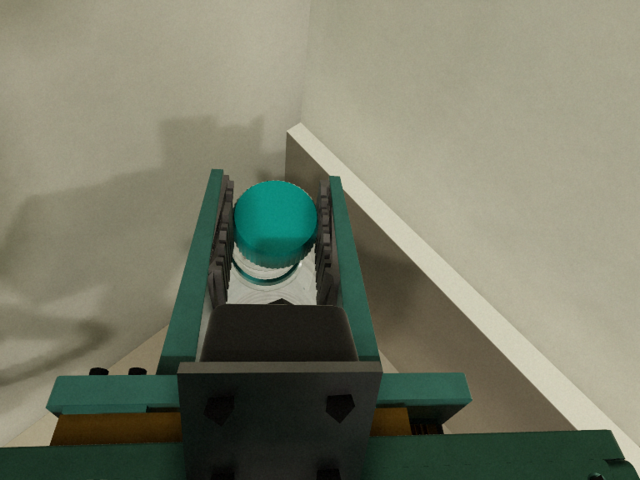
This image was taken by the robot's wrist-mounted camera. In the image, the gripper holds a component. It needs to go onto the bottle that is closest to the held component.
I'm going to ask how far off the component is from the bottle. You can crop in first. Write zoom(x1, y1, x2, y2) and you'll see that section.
zoom(200, 140, 350, 290)
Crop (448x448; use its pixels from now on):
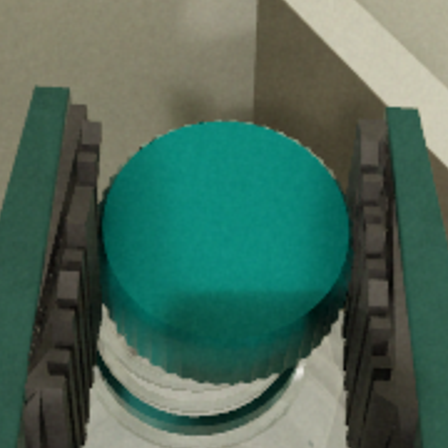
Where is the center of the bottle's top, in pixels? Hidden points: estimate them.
(197, 290)
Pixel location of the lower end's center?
(224, 269)
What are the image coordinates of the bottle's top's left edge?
(88, 293)
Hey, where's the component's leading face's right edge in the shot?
(347, 268)
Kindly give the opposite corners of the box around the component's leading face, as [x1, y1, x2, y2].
[98, 162, 348, 385]
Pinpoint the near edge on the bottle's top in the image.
(198, 390)
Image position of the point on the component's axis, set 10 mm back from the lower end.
(227, 233)
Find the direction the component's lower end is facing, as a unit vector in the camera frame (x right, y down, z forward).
[-0.13, 0.41, 0.90]
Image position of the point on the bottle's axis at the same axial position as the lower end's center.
(196, 269)
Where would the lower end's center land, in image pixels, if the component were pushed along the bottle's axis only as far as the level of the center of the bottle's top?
(224, 290)
